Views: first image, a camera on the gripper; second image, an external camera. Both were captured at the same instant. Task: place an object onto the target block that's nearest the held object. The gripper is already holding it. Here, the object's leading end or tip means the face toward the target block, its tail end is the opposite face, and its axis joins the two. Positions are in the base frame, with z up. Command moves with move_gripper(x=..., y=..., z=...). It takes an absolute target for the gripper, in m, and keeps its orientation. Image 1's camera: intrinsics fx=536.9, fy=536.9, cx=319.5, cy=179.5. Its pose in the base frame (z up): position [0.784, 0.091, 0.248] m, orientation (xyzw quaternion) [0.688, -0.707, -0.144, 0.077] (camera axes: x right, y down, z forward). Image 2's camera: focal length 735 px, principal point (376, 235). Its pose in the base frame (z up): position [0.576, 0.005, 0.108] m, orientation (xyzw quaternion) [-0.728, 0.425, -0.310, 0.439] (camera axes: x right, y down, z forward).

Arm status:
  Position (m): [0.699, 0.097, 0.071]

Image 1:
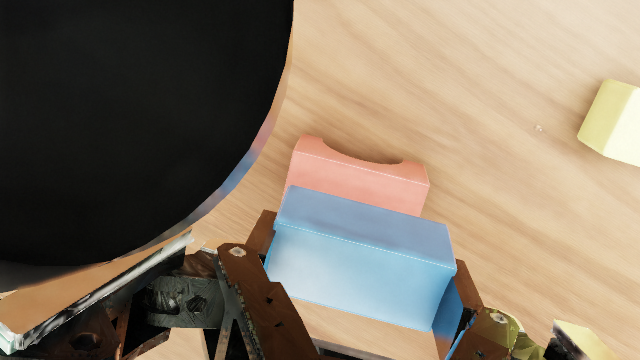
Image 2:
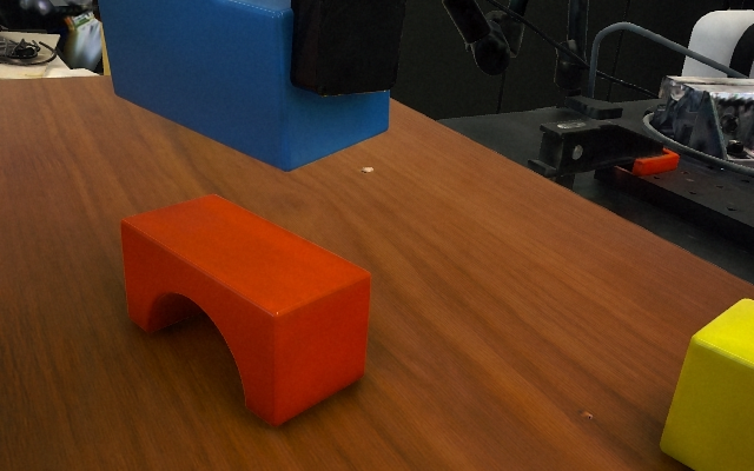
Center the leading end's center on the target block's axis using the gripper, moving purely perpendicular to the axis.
move_gripper(x=0.702, y=0.100, z=0.071)
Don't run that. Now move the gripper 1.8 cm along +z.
move_gripper(x=0.699, y=0.097, z=0.089)
